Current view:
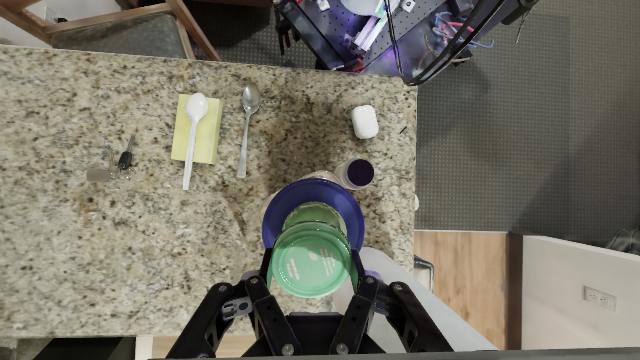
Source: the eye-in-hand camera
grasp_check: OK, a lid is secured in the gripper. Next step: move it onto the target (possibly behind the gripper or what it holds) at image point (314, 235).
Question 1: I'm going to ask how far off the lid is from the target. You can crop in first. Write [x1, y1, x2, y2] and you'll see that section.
[250, 200, 390, 340]
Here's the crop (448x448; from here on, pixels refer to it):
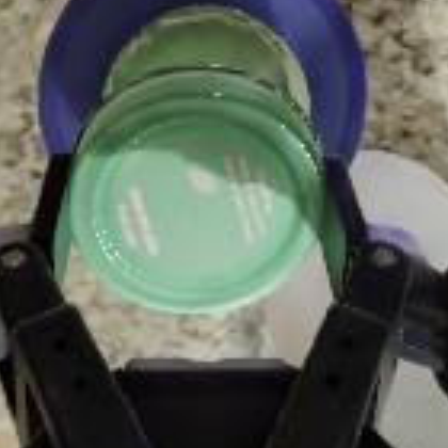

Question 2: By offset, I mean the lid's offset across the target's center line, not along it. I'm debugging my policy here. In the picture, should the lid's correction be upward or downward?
Upward

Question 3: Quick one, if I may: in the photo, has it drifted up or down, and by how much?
Down, 12.3 mm

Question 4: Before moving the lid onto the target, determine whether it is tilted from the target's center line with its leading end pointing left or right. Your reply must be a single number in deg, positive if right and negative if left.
1.4

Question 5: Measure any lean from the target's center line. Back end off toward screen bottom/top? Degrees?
Toward screen bottom, 17.7°

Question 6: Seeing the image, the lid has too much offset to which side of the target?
The left

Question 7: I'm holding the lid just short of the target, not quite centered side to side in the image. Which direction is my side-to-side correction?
Rightward.
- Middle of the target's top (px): (206, 113)
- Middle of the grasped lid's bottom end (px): (197, 177)
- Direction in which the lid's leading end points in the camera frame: [-0.05, -0.28, 0.96]

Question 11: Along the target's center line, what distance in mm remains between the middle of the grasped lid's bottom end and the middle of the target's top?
Can't tell exactly when looking along the axis: about 17 to 42 mm. A side view would help.
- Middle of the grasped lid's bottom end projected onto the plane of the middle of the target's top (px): (194, 151)
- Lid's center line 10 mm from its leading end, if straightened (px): (199, 188)
